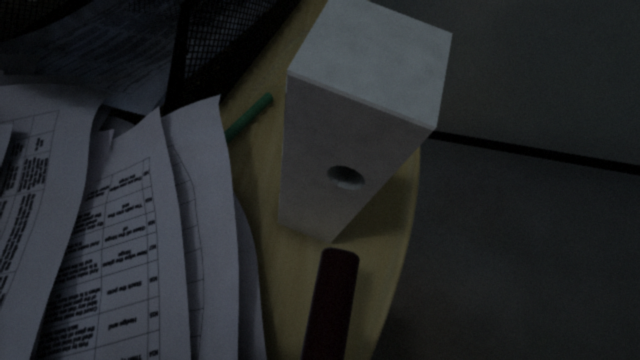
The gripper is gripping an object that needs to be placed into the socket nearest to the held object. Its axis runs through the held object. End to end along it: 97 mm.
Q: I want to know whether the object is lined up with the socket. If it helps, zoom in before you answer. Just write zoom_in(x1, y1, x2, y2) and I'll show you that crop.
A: zoom_in(170, 40, 490, 360)
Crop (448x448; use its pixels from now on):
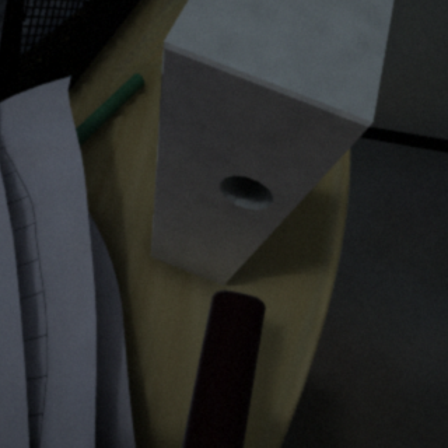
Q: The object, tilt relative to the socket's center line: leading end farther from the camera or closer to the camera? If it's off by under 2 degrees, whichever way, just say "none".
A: Closer
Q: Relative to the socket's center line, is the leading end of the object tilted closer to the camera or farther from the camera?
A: Closer
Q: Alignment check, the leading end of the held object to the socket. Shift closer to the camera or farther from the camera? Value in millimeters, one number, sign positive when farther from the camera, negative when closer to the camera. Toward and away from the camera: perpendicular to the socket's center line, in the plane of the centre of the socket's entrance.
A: 4.4
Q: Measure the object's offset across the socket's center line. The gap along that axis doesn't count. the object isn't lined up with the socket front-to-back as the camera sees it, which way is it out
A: forward, toward the camera
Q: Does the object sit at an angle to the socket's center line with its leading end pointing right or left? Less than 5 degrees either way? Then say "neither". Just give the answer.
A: Left
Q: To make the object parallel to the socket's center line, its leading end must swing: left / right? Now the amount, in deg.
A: 7.3 degrees right
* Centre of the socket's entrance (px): (246, 193)
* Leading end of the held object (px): (240, 293)
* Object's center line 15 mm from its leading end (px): (225, 376)
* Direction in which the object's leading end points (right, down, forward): [0.20, -0.94, 0.28]
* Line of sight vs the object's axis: 87.5 degrees
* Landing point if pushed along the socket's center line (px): (271, 191)
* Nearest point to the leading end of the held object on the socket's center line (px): (213, 290)
